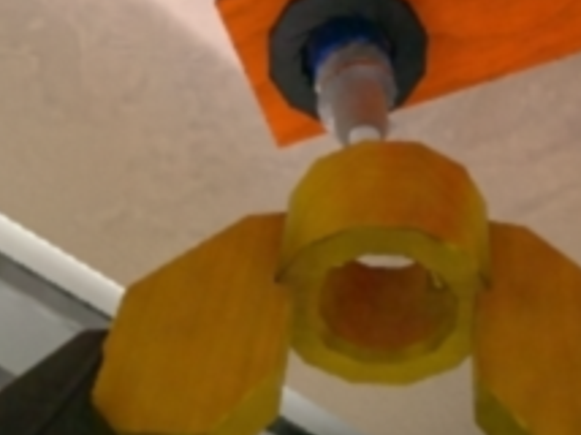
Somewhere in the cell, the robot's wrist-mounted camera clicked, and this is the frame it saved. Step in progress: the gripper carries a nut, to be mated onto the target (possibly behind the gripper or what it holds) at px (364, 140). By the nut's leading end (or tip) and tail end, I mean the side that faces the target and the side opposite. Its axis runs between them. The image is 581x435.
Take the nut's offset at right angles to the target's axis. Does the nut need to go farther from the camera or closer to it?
Farther from the camera, by 6.2 mm.
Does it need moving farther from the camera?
Yes.
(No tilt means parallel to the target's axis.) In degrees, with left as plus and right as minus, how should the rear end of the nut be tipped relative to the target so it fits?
-9°
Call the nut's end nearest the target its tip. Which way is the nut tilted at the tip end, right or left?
Right
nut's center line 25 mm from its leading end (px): [377, 406]
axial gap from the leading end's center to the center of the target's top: 24.9 mm
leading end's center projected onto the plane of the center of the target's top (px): [366, 101]
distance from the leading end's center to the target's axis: 6.3 mm
